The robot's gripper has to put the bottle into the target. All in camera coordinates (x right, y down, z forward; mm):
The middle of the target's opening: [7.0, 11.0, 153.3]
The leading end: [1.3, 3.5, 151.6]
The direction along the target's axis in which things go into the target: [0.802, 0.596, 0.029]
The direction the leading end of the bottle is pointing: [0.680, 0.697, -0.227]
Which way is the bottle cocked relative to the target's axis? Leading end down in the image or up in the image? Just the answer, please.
Down
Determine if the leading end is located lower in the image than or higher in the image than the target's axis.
Higher
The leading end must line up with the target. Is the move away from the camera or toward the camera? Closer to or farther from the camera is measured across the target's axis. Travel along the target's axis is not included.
Away
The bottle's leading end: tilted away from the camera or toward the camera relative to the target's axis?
Toward
